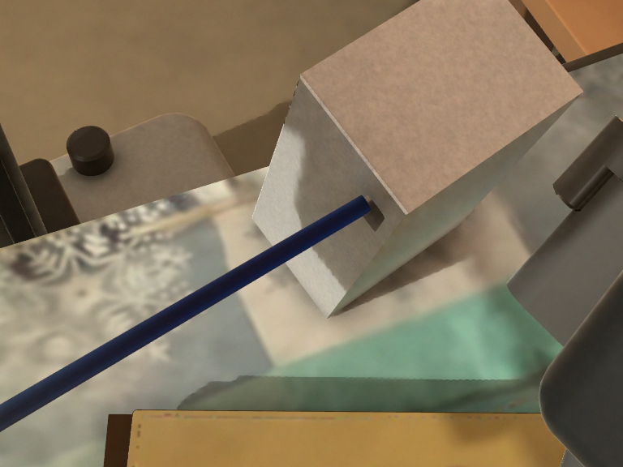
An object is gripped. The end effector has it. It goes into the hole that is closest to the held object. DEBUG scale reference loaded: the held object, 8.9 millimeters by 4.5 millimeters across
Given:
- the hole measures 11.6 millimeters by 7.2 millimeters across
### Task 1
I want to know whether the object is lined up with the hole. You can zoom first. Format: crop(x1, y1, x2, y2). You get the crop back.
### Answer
crop(260, 110, 440, 290)
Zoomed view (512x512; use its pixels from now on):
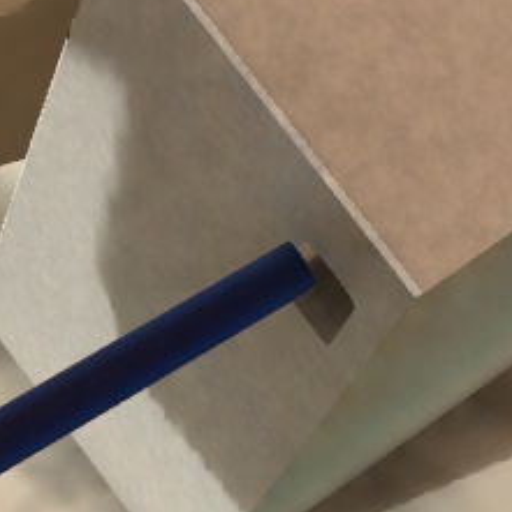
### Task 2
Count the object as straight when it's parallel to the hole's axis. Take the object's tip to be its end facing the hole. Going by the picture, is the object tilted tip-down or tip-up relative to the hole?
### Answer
tip-down
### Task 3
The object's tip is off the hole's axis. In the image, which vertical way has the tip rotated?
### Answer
Down
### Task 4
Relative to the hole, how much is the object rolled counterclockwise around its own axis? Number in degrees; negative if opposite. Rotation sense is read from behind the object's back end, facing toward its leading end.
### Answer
-11.0
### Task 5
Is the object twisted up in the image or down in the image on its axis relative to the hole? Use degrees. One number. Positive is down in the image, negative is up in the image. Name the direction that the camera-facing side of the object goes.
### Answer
11.0
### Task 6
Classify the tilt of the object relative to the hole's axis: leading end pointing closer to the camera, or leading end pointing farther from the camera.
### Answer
farther
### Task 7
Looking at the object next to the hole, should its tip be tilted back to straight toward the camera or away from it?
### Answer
Its tip should be tilted back toward the camera.
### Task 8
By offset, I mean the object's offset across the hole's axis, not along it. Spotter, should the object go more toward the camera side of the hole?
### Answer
No
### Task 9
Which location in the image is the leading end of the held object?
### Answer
(281, 275)
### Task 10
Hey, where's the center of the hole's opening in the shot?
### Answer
(316, 293)
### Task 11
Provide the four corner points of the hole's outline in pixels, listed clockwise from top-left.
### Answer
(305, 236), (358, 304), (327, 347), (277, 282)
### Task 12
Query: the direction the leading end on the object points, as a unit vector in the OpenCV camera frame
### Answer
[0.75, -0.44, 0.50]
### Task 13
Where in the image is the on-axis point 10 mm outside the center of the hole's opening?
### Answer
(223, 357)
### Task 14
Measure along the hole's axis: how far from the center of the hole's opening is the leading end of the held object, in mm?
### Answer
3.1 mm
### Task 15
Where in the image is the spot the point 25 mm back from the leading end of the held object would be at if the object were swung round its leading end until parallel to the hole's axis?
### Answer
(38, 440)
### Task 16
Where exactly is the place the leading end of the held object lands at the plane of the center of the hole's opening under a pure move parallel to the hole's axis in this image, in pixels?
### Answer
(309, 256)
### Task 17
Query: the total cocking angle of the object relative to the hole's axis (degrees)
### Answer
12.7°
